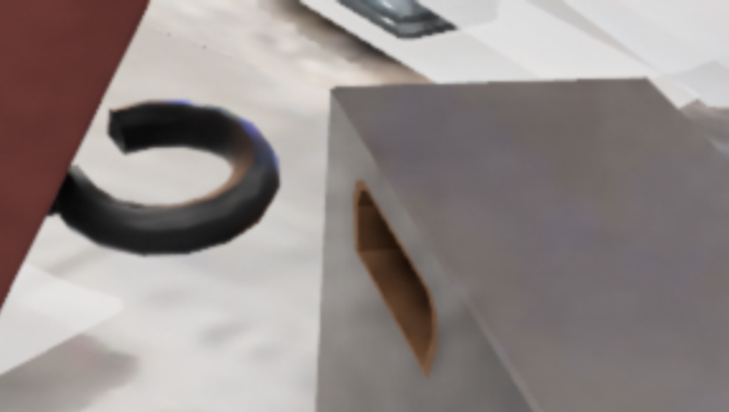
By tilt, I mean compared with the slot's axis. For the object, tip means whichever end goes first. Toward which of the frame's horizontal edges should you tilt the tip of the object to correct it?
Toward the bottom edge
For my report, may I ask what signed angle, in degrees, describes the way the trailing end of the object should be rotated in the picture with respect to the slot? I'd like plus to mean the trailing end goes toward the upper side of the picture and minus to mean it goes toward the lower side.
+6°
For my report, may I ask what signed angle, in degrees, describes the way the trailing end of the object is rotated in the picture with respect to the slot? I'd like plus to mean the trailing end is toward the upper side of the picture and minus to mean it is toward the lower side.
-6°
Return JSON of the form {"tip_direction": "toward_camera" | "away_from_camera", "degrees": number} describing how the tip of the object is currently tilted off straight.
{"tip_direction": "toward_camera", "degrees": 4}
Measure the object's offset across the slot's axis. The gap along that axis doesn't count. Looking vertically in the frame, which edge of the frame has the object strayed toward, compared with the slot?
The top edge
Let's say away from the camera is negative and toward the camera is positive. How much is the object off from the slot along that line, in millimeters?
-9.5 mm
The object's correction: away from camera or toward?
Toward the camera.
